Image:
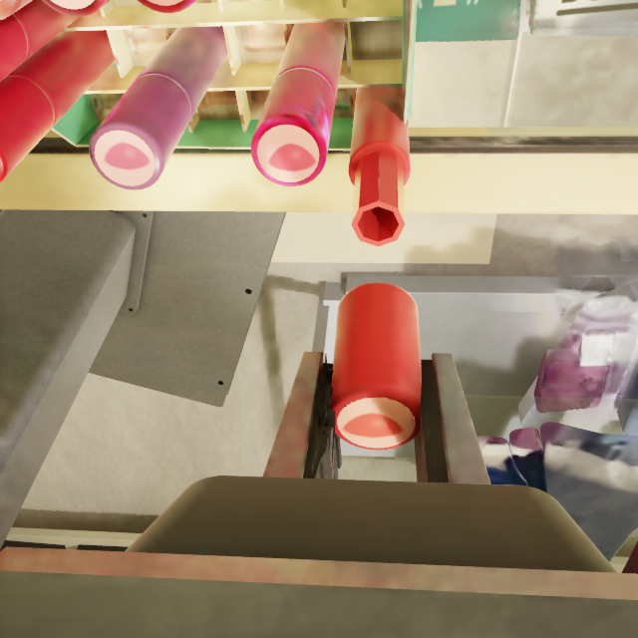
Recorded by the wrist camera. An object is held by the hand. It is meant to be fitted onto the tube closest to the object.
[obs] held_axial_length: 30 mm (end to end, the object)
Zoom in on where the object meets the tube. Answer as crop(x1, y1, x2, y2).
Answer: crop(190, 130, 560, 500)
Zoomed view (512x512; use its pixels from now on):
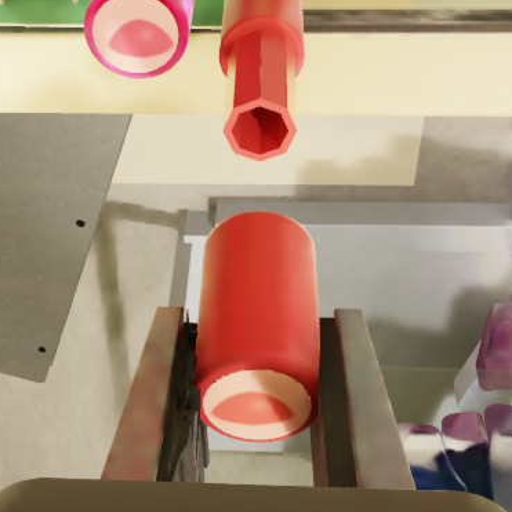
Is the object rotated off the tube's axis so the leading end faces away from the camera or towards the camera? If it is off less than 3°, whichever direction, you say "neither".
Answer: neither
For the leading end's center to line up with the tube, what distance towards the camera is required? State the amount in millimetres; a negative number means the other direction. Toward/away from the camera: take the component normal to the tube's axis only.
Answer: 3.5
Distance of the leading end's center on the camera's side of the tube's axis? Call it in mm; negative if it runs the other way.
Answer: -3.5
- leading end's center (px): [259, 252]
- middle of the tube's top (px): [259, 131]
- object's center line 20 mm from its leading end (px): [257, 347]
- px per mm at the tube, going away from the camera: 4.9
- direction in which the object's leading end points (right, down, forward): [0.08, -0.66, 0.75]
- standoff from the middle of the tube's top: 28.9 mm
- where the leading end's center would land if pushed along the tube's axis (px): [261, 148]
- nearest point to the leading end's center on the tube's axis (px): [257, 234]
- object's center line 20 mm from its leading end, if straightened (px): [257, 346]
